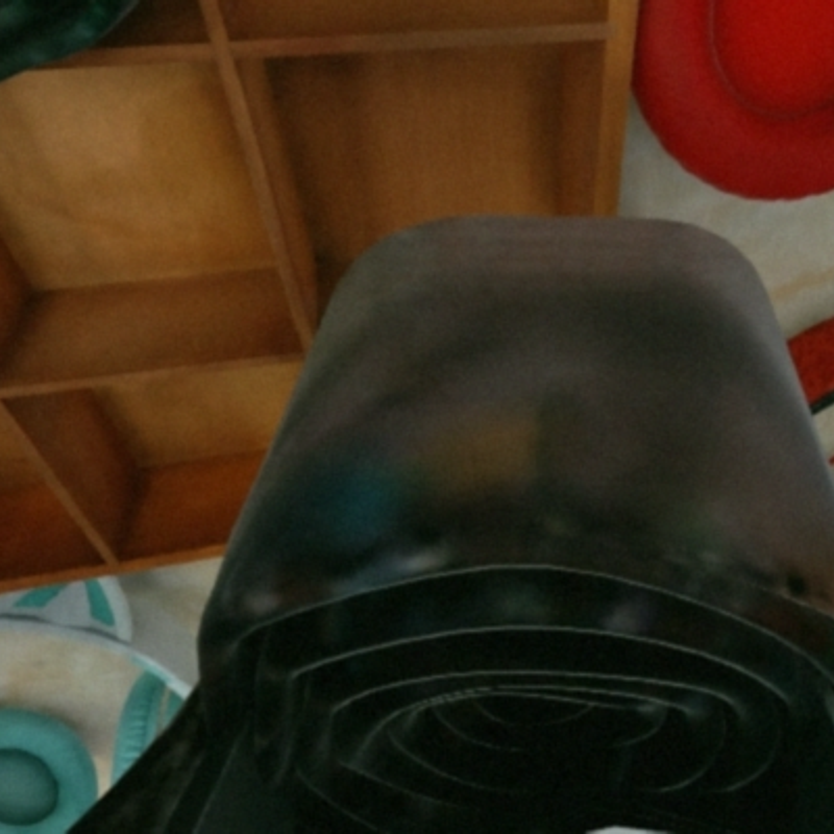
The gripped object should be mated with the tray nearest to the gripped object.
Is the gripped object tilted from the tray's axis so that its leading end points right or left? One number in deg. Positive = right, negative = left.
12

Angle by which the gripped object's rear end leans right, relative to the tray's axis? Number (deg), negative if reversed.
-12

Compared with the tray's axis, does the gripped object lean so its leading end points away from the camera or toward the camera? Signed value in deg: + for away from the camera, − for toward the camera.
5

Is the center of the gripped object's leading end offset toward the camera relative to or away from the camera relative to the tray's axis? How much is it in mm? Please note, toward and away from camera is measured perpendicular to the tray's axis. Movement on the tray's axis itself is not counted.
Away, 1.7 mm

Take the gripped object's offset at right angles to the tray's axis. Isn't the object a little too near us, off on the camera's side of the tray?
No
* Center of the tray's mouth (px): [443, 212]
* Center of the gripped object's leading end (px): [548, 405]
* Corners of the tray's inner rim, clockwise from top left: [233, 58], [607, 38], [586, 317], [313, 351]
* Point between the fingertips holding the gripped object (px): [538, 666]
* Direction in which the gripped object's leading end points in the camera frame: [0.00, -0.69, 0.72]
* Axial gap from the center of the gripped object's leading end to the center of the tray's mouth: 74.4 mm
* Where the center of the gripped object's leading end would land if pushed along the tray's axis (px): [484, 207]
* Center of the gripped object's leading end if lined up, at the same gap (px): [493, 415]
